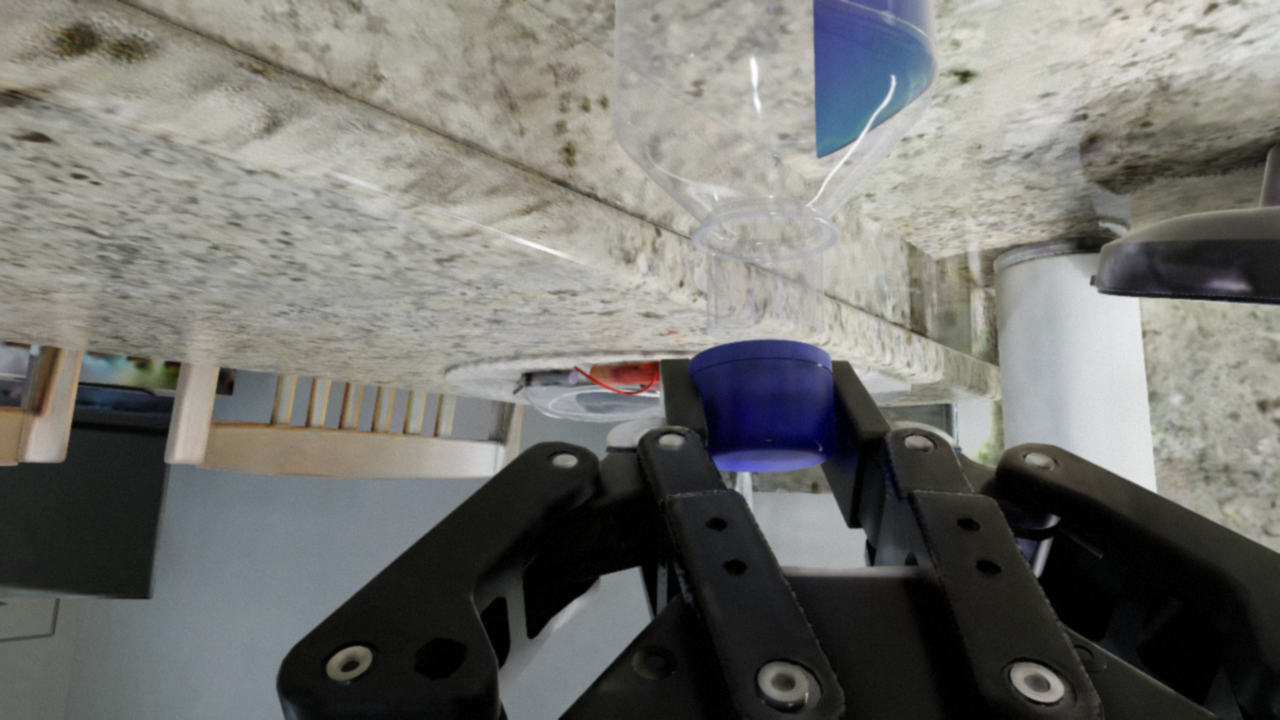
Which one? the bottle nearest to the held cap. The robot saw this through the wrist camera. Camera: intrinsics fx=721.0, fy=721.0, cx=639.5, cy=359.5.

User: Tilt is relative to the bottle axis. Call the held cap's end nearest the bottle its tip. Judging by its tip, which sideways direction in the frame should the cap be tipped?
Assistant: Right
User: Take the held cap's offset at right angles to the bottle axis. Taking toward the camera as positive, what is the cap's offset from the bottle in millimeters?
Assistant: -5 mm
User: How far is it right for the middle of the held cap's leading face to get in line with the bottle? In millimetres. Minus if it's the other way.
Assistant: +1
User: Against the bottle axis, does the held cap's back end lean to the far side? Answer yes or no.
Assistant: No
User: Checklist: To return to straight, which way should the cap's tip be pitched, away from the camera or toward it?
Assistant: The tip should be pitched 9° toward the camera.
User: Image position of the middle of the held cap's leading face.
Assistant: (758, 363)
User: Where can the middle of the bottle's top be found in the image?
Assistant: (764, 331)
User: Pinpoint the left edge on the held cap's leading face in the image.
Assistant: (688, 366)
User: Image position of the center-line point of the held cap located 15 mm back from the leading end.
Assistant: (761, 429)
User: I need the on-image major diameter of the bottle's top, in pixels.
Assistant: 118
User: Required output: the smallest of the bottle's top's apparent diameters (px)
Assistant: 24
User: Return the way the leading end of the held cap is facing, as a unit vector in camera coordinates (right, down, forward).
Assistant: [0.00, -0.95, 0.33]
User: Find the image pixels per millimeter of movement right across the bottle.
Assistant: 4.7
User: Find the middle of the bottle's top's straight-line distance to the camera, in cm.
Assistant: 15.9 cm
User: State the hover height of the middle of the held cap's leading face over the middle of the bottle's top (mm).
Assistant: 6
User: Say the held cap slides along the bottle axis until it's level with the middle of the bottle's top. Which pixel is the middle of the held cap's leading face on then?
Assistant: (758, 335)
